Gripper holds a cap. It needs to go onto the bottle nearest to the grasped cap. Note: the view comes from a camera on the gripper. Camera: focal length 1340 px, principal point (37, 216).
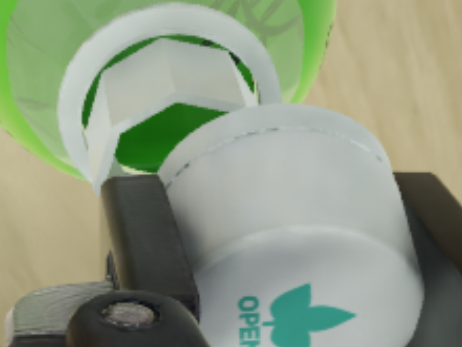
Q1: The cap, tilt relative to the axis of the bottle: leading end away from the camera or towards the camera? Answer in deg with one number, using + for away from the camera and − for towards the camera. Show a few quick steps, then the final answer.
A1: If it were straight, the cap would be seen about 32° from end-on
It's seen about 45° from end-on
Its back end leans 45 - 32 = 13° away from the camera, so its leading end points towards the camera
Answer: -13
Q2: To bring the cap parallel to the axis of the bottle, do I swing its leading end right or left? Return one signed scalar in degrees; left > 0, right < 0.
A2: +5
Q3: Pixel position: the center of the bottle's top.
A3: (185, 175)
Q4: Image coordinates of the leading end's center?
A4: (270, 193)
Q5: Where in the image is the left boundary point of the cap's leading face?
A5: (153, 219)
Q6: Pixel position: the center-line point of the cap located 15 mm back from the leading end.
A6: (287, 283)
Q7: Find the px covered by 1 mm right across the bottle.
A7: 7.6
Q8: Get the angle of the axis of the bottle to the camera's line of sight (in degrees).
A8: 30
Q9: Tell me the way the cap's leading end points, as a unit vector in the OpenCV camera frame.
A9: [-0.01, -0.71, 0.70]
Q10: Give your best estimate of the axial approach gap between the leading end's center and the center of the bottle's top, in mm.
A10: 10.5
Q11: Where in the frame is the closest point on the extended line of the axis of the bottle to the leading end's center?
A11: (195, 216)
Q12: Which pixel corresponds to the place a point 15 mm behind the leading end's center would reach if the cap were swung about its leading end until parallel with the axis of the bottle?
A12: (293, 259)
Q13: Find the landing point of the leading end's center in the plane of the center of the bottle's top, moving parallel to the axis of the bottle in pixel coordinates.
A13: (255, 152)
